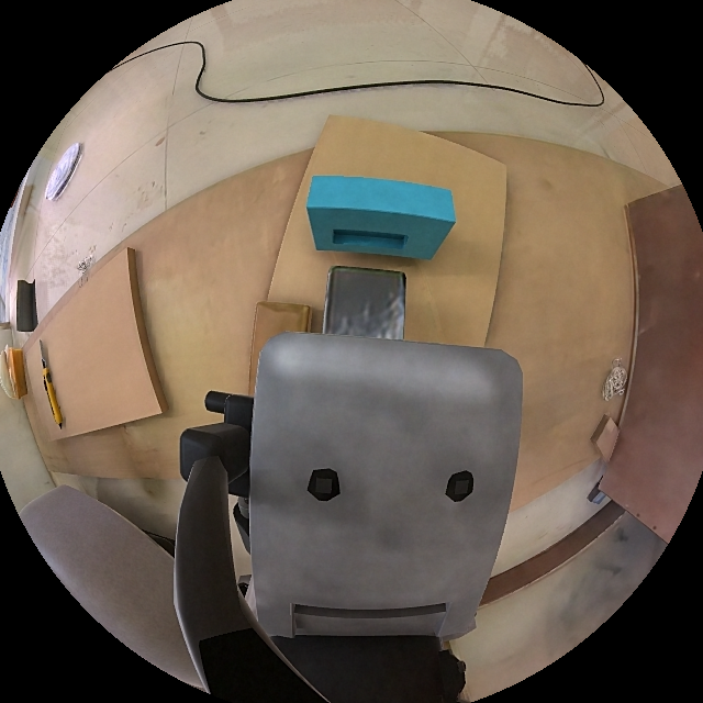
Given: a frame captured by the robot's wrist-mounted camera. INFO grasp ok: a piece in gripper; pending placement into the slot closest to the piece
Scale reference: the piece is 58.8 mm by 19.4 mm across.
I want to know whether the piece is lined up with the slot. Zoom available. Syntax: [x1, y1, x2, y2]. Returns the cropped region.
[300, 180, 480, 360]
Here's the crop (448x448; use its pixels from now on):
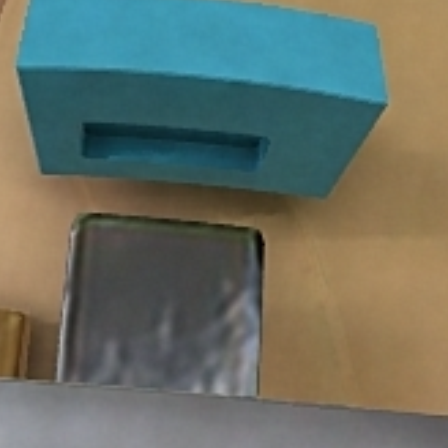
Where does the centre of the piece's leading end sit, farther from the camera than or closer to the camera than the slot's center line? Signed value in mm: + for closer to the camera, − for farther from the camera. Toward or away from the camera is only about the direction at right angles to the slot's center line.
3.9
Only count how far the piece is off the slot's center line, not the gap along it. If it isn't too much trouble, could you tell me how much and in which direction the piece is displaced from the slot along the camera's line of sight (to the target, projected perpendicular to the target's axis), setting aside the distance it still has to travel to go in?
3.9 mm toward the camera
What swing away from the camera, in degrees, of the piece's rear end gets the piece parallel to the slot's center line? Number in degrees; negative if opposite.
-3
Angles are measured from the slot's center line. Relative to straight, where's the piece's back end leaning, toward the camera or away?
It's leaning away from the camera.
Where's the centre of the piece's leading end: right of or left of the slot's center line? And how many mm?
0.2 mm left
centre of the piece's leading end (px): (167, 227)
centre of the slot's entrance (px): (172, 146)
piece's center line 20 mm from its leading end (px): (163, 287)
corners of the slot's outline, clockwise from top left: (77, 121), (272, 137), (257, 172), (81, 158)
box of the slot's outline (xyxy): [77, 121, 272, 172]
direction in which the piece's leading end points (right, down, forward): [0.08, -0.99, 0.07]
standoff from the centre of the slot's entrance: 32.9 mm
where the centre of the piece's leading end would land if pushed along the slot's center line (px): (172, 140)
